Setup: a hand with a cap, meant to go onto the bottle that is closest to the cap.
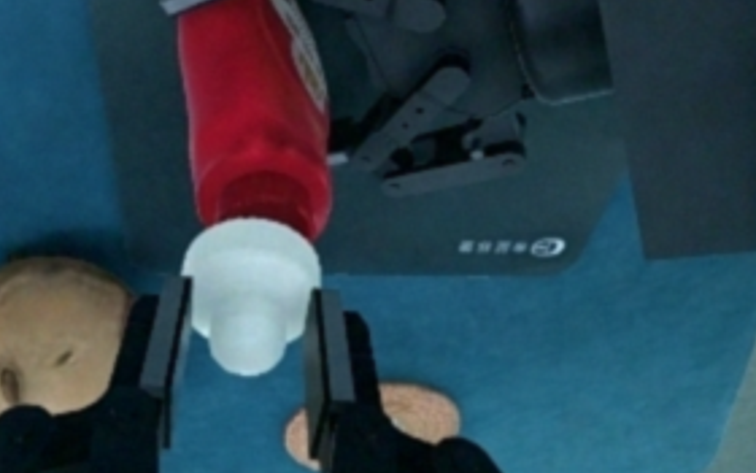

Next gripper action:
Swing the cap's tail end 3° right and 4° to the far side, pivoting on its leading end. Move the cap 4.5 mm right and 2.7 mm to the near side. Then slide it straight on.
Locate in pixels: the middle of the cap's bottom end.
[251, 271]
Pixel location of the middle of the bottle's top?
[265, 235]
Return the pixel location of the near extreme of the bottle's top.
[264, 195]
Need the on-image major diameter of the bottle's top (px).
102
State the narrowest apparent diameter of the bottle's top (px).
75
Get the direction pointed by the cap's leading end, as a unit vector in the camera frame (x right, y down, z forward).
[0.02, -0.63, 0.78]
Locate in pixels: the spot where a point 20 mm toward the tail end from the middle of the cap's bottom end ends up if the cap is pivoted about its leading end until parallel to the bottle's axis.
[253, 327]
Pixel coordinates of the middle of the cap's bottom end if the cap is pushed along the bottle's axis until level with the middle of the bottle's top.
[250, 243]
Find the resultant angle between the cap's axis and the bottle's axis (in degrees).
5
